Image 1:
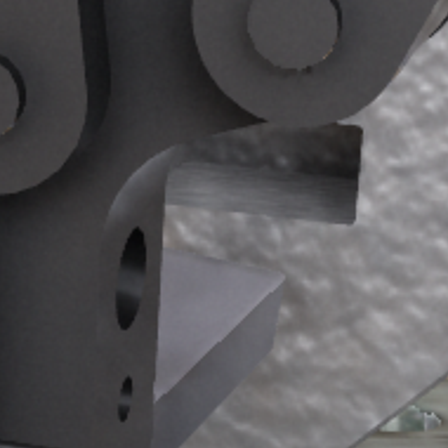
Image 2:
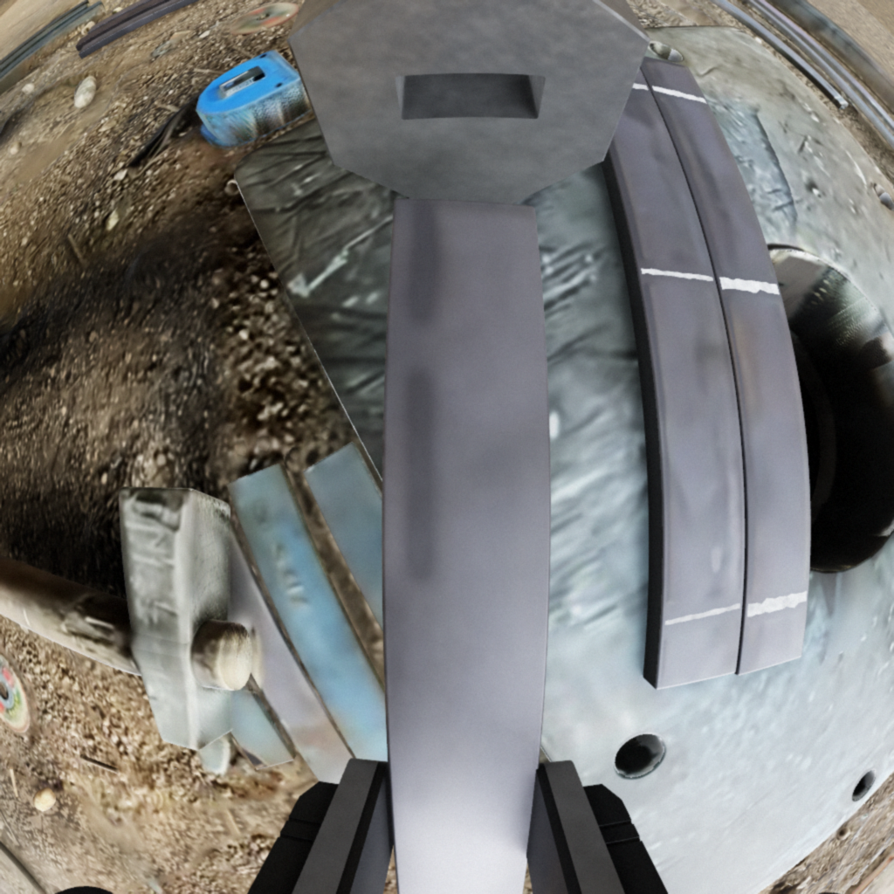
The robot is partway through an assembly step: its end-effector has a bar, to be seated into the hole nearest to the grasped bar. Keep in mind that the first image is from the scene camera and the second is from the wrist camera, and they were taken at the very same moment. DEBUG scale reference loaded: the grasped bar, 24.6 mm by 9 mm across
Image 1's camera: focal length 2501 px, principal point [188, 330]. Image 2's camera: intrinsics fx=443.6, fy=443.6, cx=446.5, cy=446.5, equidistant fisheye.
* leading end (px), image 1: [171, 287]
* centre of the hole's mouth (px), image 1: [243, 163]
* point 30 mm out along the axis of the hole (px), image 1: [180, 211]
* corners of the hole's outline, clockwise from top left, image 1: [132, 101], [363, 126], [355, 226], [126, 199]
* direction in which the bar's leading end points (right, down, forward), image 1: [0.26, -0.23, 0.94]
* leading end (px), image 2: [463, 213]
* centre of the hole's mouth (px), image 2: [470, 96]
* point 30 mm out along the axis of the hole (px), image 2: [479, 211]
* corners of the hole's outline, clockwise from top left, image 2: [394, 76], [546, 76], [538, 119], [401, 120]
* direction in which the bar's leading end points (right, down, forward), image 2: [0.00, -0.99, 0.11]
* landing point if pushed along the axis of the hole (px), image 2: [459, 131]
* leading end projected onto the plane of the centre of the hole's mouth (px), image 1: [219, 246]
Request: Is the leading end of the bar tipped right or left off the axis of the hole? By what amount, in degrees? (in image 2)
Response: right, 1 deg
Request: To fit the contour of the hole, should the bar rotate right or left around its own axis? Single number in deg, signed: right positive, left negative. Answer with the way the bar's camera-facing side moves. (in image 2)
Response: -5
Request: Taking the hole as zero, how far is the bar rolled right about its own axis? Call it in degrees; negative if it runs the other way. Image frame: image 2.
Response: 5
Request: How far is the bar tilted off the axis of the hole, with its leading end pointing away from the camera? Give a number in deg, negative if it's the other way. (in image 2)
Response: 0
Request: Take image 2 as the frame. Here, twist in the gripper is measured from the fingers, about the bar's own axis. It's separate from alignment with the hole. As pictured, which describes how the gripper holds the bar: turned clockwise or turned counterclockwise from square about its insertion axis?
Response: It's held turned clockwise from square.
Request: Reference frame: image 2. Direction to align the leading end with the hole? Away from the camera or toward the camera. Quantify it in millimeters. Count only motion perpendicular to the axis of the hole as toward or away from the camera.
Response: toward, 10.0 mm
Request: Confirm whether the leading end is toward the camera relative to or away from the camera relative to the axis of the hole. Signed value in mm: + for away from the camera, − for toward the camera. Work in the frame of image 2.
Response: 10.0
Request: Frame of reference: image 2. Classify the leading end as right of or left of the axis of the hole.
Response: left
